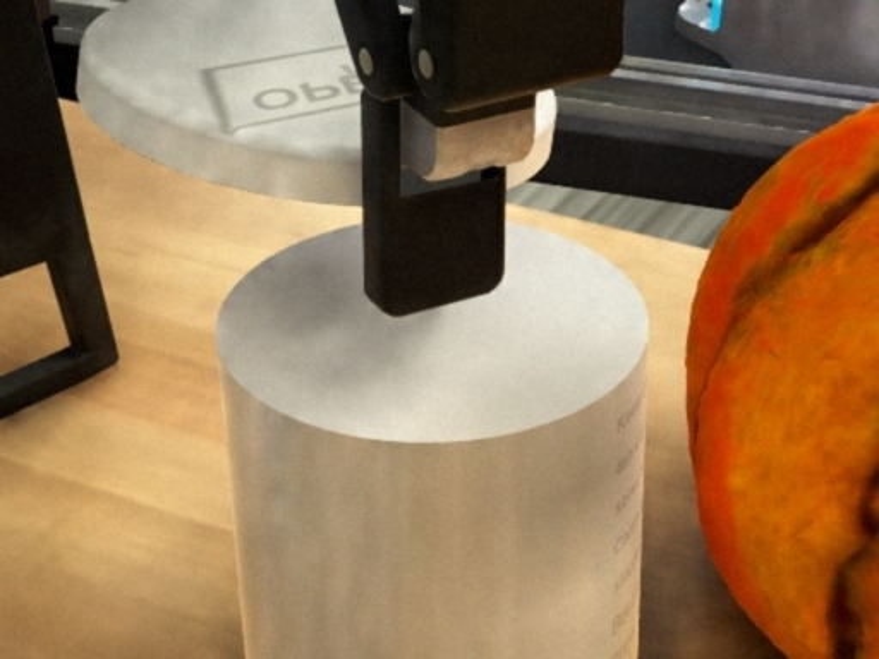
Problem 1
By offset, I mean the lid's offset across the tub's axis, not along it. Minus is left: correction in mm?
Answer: 18.0 mm
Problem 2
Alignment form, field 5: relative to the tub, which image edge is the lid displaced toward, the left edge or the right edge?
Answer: Left edge
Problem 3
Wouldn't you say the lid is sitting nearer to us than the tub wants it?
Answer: No
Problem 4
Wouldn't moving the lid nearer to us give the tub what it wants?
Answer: Yes
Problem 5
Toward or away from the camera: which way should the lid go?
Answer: Toward the camera
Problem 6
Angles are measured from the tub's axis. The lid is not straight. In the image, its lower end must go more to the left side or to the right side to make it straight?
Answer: right
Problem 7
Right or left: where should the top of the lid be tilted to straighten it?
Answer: left
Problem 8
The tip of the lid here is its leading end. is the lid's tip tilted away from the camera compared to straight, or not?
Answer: no
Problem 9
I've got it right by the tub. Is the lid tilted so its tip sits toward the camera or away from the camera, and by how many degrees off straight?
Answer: Tip toward the camera, 5°
